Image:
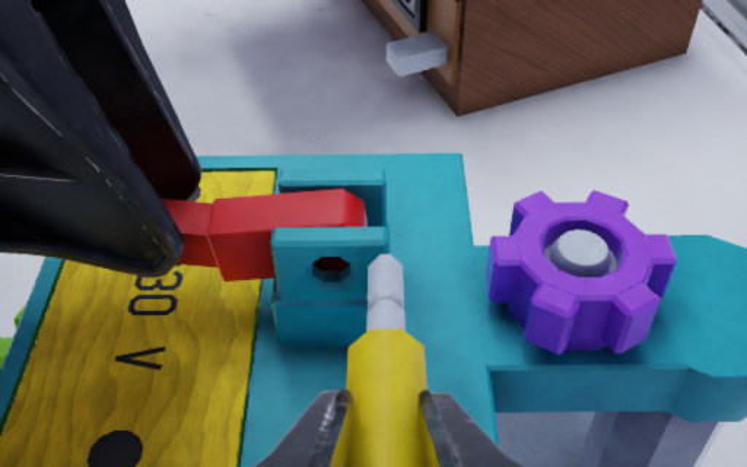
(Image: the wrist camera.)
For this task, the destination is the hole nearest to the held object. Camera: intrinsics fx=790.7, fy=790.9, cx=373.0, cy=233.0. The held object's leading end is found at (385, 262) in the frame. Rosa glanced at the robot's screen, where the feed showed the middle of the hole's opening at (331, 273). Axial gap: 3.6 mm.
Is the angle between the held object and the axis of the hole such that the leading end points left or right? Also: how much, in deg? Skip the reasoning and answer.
0 degrees

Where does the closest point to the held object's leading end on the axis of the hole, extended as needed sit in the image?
(330, 284)

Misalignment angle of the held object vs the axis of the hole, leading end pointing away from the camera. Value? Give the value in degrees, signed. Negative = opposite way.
+14

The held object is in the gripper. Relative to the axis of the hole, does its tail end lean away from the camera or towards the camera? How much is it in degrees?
towards, 14 degrees

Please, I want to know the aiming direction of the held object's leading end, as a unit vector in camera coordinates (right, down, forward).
[0.01, -0.52, 0.85]

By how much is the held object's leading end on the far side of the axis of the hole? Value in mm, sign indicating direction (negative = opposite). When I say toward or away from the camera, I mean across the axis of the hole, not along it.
-8.7

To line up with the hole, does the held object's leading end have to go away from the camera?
yes

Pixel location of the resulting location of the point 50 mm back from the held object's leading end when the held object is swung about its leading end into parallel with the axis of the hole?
(384, 454)

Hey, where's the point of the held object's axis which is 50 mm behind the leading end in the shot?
(387, 413)

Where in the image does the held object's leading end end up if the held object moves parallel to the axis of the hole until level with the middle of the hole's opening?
(385, 251)

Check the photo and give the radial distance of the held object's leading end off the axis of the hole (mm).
15.7 mm
